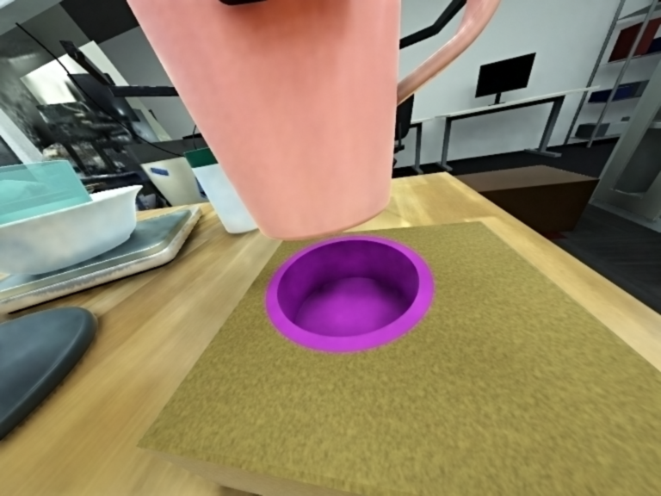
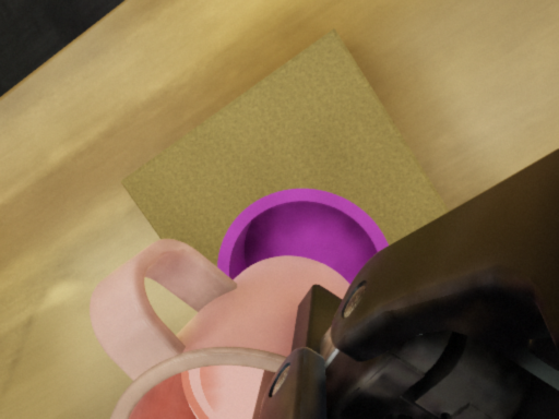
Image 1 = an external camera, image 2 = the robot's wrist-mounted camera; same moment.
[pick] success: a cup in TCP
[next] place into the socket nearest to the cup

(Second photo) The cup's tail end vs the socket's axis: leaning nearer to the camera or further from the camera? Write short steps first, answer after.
Leading end at (293, 319)
20 mm back along its center line: (283, 354)
If it were straight, that would be at (285, 348)
The difference has a component of 6.1 px further from the camera
At about 3.07 px/mm, that's 6.1 / 3.07 = 2.0 mm
Its tail end leans asin(2.0 / 20) = 6° that way, so its leading end points nearer to the camera
Final answer: further

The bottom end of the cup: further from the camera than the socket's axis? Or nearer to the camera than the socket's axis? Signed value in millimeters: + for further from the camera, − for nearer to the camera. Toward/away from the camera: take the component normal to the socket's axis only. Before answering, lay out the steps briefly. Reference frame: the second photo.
The second photo: leading end at (293, 319), socket at (303, 276)
The first photo: leading end at (324, 214), socket at (344, 274)
Let g be the gap along the axis, d the offset away from the second photo's camera, and s the offset to the right in the second photo
s ≈ 0.9 mm
In the second photo it looks 14.7 mm out along the axis: 0.36 g + 0.93 d - 0.01 s = 14.7
In the first photo it looks 23.3 mm out along the axis: 0.78 g + 0.55 d - 0.31 s = 23.3
Solving: g = 26.2 mm, d = 5.7 mm
Final answer: 5.7
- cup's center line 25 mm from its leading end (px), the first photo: (306, 139)
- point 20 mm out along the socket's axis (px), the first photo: (337, 232)
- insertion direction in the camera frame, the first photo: [0.17, 0.84, 0.51]
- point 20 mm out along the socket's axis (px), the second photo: (297, 296)
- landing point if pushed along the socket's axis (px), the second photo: (302, 290)
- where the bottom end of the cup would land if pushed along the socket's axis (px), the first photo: (335, 269)

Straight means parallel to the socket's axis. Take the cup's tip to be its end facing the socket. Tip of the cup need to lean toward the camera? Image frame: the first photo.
No

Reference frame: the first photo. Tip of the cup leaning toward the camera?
Yes
